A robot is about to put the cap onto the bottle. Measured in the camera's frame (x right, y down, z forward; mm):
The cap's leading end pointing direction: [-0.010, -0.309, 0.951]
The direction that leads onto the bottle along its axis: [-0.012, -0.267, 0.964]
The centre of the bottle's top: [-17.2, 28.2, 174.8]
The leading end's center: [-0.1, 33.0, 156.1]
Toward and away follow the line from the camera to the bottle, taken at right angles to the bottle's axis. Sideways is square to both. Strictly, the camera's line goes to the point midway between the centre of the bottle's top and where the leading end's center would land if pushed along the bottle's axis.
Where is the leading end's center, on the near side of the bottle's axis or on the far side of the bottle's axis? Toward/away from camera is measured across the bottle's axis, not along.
near side
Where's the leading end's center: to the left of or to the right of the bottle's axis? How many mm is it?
16.8 mm right
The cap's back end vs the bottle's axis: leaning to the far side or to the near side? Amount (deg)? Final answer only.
3 degrees to the far side
